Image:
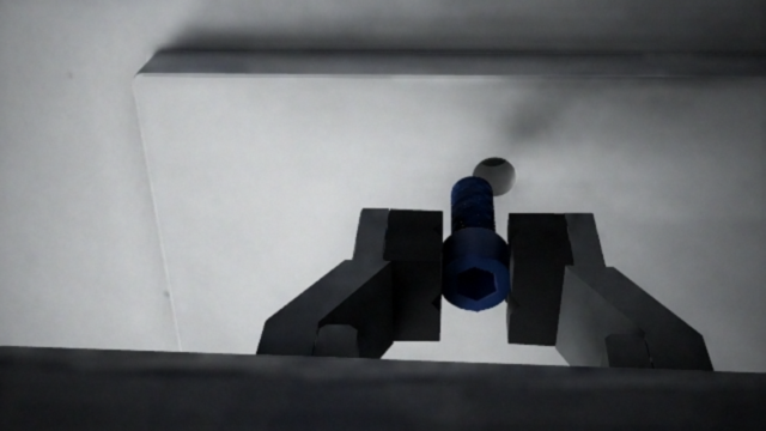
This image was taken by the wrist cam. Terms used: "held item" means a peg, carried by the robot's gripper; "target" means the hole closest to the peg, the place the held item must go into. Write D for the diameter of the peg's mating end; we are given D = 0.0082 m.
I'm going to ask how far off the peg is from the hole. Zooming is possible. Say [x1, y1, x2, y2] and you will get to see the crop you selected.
[370, 100, 580, 310]
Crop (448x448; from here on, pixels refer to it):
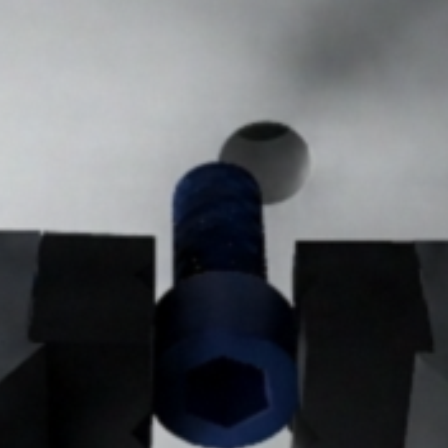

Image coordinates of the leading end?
(216, 195)

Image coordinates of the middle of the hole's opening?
(265, 164)

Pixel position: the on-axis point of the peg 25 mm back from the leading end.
(223, 365)

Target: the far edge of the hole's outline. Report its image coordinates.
(266, 204)

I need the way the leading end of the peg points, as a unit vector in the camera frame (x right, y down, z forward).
[0.06, -0.58, 0.81]

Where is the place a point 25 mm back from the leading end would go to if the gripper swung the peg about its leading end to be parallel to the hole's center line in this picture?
(219, 340)

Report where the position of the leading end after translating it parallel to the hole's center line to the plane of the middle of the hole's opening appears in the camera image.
(215, 143)

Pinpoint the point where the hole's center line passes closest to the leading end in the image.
(269, 217)

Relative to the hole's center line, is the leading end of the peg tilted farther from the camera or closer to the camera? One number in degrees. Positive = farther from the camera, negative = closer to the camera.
-6

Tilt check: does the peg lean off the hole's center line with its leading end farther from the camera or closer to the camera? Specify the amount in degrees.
closer, 6°

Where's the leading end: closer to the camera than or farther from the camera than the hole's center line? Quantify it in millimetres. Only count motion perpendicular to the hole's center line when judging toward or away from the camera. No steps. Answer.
closer, 2.6 mm

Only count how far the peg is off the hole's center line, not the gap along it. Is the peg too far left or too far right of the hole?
left

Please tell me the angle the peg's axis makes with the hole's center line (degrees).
6°
